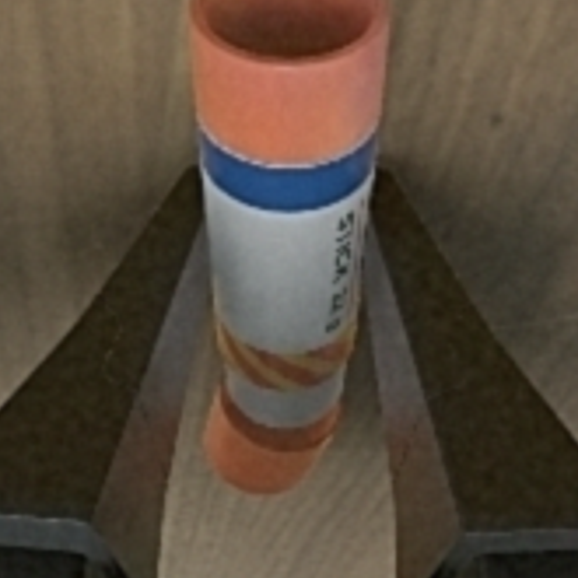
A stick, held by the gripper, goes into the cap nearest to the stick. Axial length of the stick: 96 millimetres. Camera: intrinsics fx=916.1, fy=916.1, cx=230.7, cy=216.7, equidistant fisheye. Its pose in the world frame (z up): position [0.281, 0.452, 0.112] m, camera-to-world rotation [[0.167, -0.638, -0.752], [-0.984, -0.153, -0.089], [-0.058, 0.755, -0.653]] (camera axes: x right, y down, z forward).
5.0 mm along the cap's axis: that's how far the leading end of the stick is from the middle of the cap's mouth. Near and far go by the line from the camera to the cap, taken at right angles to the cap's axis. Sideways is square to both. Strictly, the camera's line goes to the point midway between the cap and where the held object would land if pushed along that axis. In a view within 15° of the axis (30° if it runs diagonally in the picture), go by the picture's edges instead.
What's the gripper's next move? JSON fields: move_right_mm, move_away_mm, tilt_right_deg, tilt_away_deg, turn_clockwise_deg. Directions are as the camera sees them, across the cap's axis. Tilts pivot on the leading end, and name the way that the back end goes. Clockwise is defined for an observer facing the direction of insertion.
{"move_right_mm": 0.9, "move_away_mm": -1.4, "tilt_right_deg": 11, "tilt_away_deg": 5, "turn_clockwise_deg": 0}
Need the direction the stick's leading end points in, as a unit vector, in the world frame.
[-0.98, -0.21, -0.01]
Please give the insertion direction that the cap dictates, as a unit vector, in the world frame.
[-1.00, 0.00, 0.00]
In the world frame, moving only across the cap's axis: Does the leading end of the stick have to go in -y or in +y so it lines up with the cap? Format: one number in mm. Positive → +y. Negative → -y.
0
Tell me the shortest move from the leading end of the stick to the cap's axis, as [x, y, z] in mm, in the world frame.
[0.0, -0.4, 1.6]
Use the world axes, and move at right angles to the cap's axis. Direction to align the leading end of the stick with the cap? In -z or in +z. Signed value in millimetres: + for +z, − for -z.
2
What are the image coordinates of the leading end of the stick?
[285, 377]
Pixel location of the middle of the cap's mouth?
[281, 395]
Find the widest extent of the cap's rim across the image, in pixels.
118 px
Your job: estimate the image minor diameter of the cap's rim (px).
100 px
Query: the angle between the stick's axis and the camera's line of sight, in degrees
30°
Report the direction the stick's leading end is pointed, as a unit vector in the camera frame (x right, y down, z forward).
[0.04, 0.65, 0.76]
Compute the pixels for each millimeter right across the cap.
4.6
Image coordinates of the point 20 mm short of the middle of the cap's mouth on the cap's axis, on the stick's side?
[303, 346]
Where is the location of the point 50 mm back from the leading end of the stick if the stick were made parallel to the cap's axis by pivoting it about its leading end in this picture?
[348, 227]
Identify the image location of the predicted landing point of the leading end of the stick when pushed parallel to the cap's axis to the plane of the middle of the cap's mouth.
[280, 388]
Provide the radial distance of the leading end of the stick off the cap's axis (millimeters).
2 mm
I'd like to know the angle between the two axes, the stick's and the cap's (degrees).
12°
